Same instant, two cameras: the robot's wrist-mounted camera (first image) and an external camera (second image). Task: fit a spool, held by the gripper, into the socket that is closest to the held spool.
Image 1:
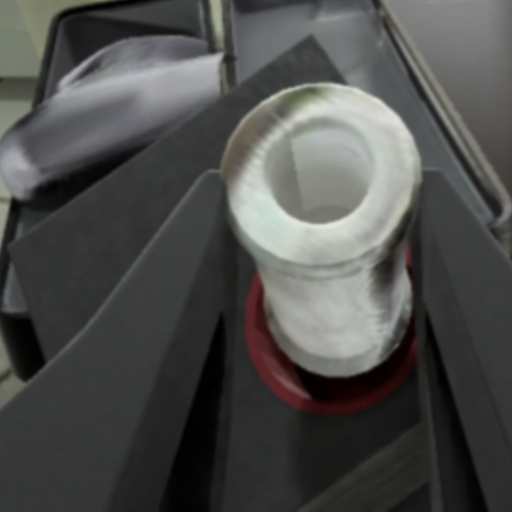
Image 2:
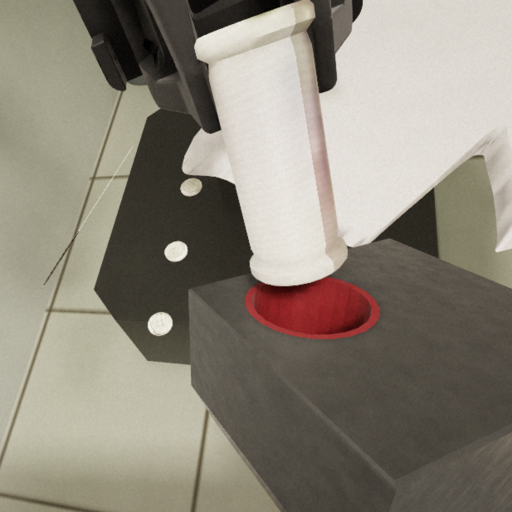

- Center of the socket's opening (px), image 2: (310, 302)
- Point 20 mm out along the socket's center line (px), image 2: (320, 221)
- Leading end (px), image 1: (338, 300)
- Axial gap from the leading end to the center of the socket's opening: 9 mm
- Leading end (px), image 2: (298, 264)

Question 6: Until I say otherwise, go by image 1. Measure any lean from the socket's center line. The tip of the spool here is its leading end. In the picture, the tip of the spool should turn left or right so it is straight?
right

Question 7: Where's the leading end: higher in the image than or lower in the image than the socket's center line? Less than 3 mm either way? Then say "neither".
neither

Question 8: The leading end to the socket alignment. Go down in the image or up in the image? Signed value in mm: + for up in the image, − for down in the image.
2
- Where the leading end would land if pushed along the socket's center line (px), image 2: (294, 299)
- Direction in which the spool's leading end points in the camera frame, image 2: [0.29, 0.84, 0.47]
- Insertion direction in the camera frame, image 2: [0.04, 0.85, 0.52]

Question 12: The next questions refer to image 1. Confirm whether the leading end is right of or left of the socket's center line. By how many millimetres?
3 mm right

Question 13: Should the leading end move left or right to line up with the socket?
Left
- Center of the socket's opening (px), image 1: (335, 309)
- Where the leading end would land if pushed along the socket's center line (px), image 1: (356, 317)
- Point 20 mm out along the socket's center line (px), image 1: (291, 271)
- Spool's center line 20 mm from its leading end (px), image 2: (282, 179)
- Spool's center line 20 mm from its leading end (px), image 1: (330, 259)
